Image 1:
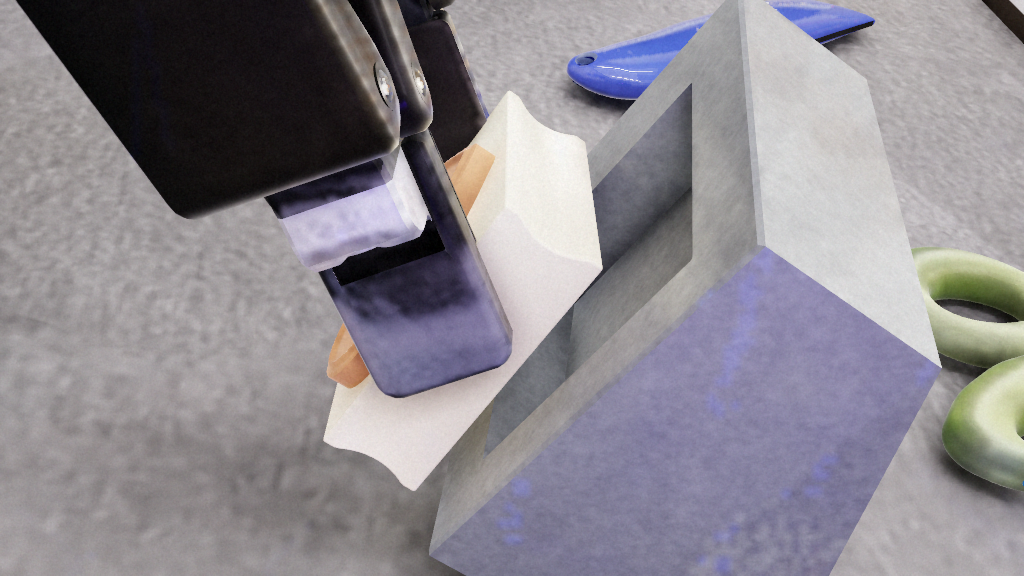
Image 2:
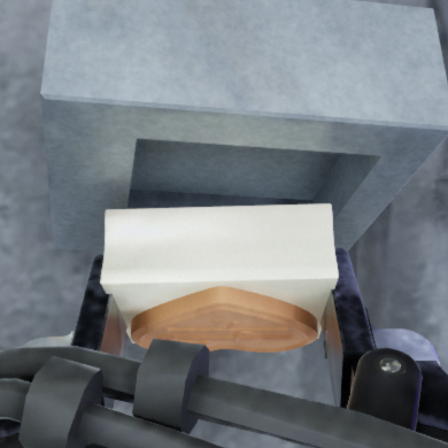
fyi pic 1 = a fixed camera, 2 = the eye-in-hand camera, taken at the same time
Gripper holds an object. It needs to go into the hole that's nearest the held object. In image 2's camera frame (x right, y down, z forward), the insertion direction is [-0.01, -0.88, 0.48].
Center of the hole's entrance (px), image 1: x=590, y=265
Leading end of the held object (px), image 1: x=505, y=306
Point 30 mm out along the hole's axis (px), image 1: x=440, y=167
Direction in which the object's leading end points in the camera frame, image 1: [0.81, 0.51, 0.27]
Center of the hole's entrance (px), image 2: x=239, y=199
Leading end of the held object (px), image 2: x=221, y=247
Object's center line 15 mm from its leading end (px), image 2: x=222, y=304
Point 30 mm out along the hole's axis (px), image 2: x=242, y=323
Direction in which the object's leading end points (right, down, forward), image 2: [-0.01, -0.87, 0.48]
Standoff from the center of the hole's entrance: 5.4 mm
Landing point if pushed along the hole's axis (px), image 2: x=221, y=227
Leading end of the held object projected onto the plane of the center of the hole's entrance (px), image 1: x=530, y=322
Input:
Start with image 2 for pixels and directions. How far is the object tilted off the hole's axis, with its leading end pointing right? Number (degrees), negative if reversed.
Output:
-0.3
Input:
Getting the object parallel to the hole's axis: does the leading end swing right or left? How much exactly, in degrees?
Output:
0.3 deg right
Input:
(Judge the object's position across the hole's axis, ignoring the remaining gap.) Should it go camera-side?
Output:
Yes.
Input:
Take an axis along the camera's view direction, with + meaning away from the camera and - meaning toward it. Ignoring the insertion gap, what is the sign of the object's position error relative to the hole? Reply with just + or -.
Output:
+
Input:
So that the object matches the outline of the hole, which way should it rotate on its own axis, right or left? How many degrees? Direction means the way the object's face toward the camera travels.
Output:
11.2 deg right
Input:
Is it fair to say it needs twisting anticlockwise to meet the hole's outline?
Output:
No
